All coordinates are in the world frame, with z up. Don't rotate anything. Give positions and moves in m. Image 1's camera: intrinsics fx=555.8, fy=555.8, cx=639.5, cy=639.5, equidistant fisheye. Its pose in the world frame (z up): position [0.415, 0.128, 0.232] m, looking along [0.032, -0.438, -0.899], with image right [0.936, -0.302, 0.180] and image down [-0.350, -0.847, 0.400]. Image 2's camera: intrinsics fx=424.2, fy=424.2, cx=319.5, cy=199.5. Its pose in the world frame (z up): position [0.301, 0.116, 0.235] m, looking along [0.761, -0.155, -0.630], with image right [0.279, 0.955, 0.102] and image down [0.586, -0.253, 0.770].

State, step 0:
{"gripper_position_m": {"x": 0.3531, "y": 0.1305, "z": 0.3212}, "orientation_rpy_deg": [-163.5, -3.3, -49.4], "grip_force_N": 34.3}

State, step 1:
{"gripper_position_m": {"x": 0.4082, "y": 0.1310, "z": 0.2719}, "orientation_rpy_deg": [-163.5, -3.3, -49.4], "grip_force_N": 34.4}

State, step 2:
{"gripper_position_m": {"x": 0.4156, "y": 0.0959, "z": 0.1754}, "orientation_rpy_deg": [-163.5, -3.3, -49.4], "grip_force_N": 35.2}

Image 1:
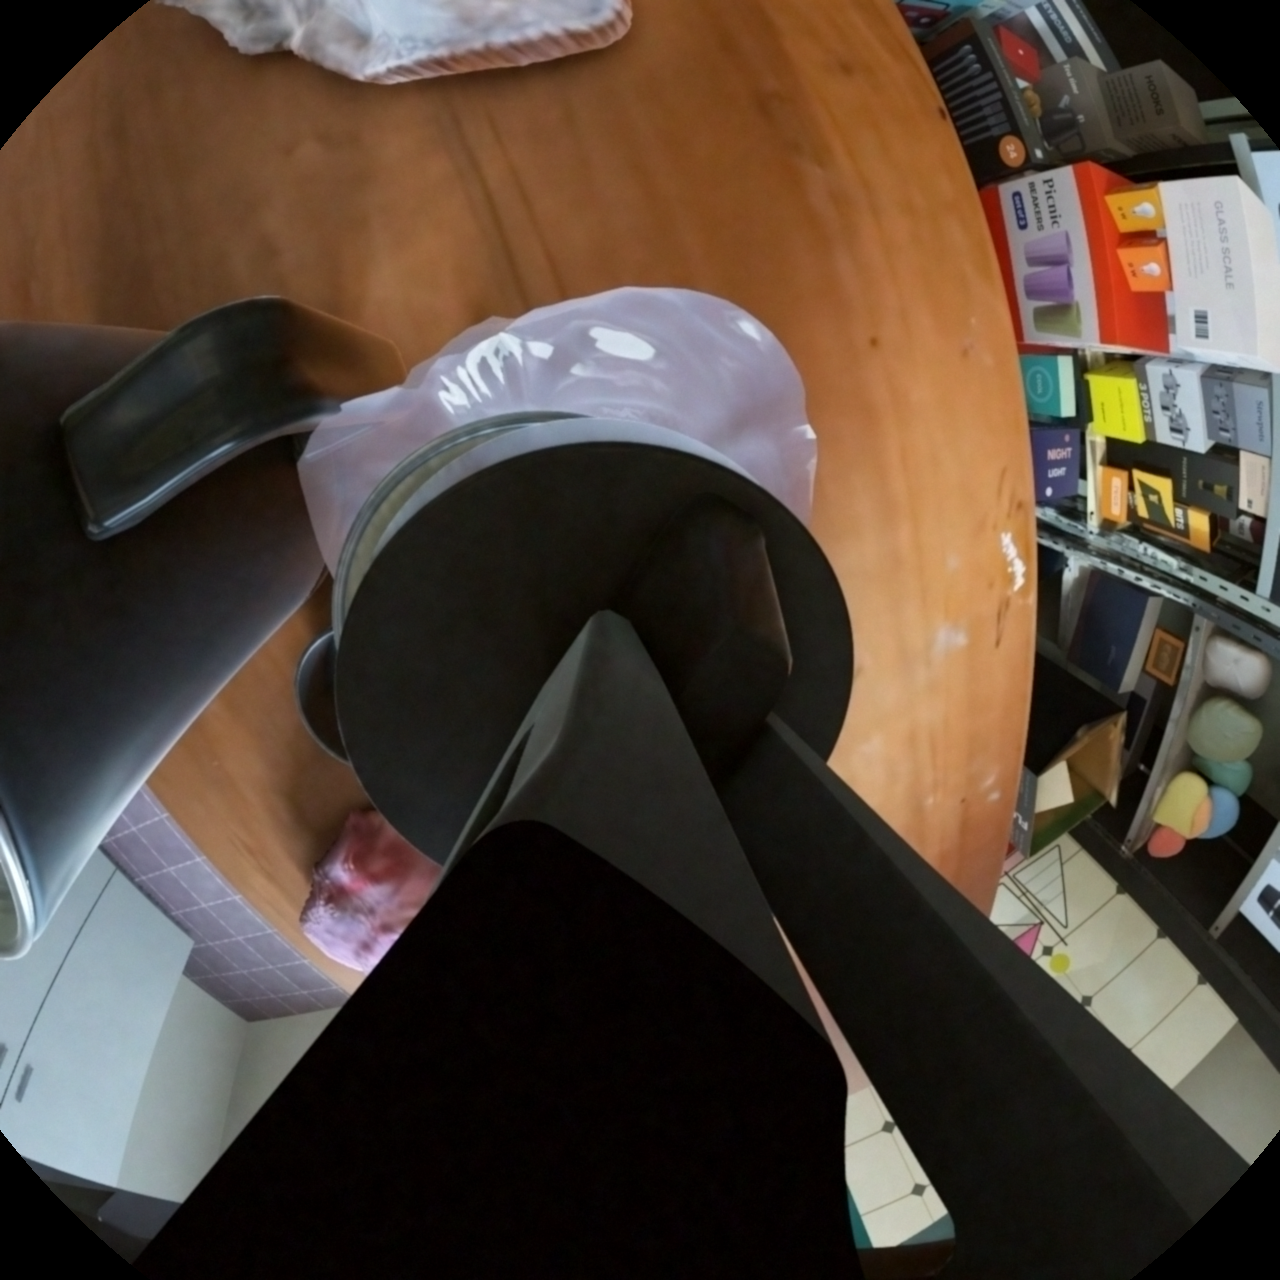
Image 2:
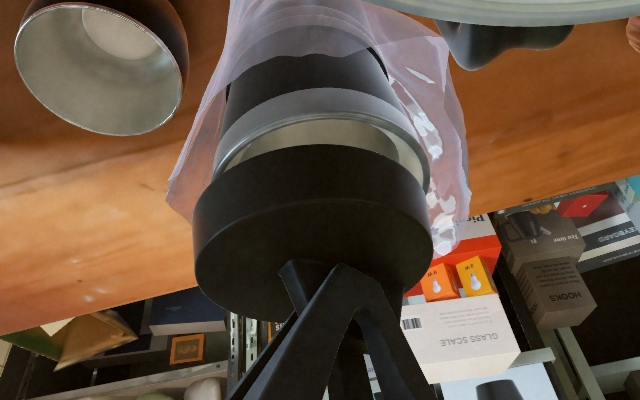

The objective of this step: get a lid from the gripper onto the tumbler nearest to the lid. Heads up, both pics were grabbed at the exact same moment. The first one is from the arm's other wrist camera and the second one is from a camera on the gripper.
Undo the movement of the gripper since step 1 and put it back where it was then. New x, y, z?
{"x": 0.4082, "y": 0.1310, "z": 0.2719}
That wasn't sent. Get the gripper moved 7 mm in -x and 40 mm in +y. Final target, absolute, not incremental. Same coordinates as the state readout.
{"x": 0.4086, "y": 0.1359, "z": 0.1754}
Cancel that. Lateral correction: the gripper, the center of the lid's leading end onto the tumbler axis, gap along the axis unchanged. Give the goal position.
{"x": 0.4096, "y": 0.1019, "z": 0.1754}
